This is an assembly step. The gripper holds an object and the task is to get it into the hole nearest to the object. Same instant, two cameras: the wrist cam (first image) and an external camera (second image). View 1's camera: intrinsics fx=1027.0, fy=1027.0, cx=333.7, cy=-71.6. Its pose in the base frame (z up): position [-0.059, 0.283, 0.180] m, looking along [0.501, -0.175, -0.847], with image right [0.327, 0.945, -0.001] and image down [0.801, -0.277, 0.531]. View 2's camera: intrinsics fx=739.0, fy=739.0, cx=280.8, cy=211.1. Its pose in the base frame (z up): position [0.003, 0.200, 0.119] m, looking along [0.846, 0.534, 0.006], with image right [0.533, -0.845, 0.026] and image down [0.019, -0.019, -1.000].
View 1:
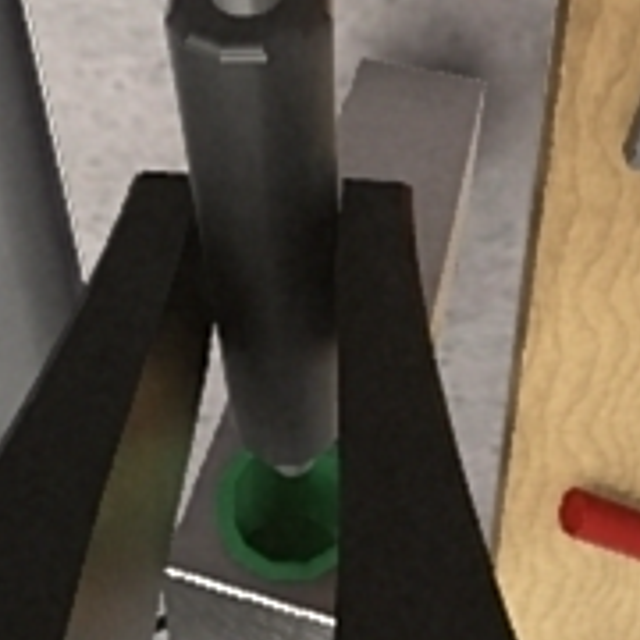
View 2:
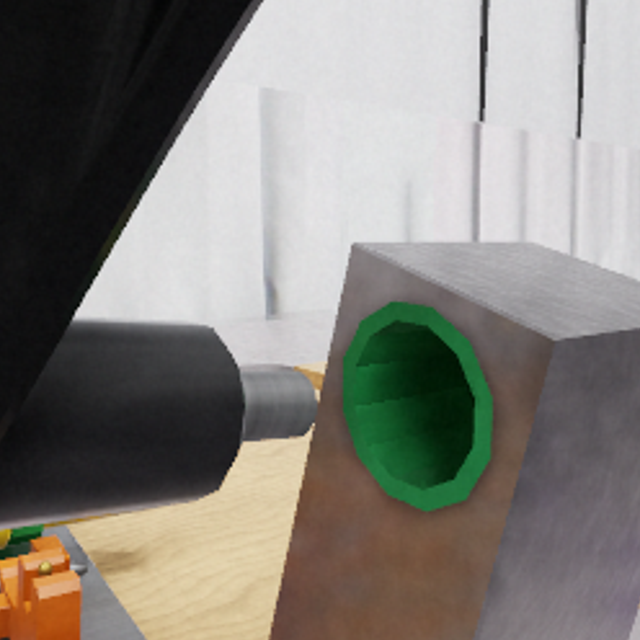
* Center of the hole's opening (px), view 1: (291, 500)
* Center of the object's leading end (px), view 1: (293, 453)
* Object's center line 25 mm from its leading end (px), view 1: (283, 352)
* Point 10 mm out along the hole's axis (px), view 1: (291, 460)
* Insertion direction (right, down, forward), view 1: [-0.03, 0.85, 0.53]
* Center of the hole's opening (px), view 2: (409, 403)
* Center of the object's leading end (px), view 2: (297, 403)
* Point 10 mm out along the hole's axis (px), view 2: (337, 416)
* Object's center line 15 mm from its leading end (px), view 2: (157, 410)
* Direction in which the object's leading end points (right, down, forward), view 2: [0.76, 0.13, 0.64]
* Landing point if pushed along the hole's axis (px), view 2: (407, 385)
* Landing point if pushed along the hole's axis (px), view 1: (292, 514)
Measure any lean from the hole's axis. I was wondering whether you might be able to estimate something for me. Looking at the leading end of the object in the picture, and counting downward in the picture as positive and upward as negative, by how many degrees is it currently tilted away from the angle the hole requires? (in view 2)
+5°
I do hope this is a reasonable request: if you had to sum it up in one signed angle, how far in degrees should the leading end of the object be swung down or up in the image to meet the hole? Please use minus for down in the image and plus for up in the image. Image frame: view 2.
+5°
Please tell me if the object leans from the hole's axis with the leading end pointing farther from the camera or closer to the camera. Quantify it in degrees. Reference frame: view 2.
5° farther
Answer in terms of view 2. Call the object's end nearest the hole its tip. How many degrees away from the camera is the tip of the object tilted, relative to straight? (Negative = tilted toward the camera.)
5°
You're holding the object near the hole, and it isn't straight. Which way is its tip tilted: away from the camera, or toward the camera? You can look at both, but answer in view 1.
away
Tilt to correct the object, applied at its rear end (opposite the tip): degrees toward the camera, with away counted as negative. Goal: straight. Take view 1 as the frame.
-6°
